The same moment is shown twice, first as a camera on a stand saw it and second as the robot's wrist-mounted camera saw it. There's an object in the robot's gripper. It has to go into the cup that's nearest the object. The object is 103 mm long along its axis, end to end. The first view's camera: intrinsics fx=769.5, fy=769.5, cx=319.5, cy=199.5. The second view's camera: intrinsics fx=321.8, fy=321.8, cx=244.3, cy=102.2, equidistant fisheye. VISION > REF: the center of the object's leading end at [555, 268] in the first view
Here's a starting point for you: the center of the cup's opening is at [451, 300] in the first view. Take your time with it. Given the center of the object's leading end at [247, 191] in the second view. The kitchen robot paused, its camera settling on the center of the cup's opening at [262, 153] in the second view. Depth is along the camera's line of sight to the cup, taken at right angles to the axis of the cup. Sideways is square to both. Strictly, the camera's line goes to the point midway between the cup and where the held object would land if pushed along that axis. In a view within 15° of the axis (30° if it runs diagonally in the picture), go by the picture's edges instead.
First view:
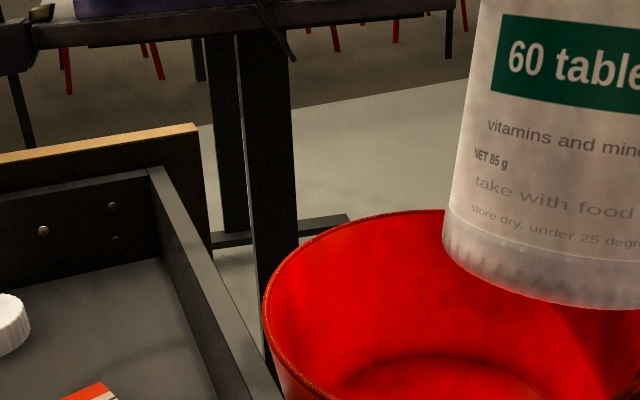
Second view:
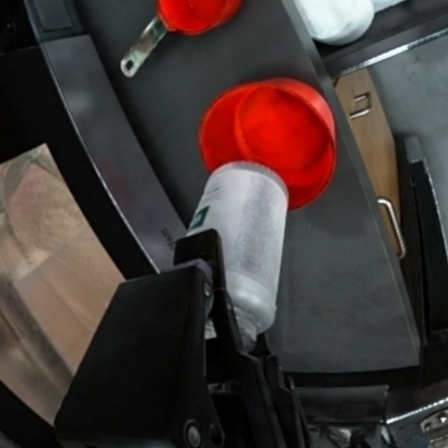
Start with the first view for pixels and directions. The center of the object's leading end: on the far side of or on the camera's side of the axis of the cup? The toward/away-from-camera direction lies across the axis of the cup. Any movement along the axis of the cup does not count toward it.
camera's side
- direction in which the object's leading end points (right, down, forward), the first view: [-0.11, 0.96, 0.26]
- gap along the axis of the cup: 12.5 mm
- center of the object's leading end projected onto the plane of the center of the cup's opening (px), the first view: [550, 314]
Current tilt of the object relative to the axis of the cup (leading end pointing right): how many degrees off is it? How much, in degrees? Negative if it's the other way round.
-5.9
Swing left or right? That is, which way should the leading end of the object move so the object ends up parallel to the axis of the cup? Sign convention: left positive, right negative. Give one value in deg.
-5.9
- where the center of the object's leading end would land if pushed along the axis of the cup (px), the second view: [254, 182]
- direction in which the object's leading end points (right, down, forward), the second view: [0.17, -0.42, 0.89]
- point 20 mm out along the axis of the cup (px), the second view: [251, 167]
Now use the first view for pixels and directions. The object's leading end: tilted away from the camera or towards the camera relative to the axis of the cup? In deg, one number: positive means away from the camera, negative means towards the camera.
-13.3
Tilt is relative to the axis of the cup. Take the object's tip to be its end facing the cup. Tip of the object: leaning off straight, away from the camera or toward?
Toward
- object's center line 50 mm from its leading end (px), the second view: [232, 250]
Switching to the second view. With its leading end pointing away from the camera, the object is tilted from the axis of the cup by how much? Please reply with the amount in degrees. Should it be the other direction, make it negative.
-0.2
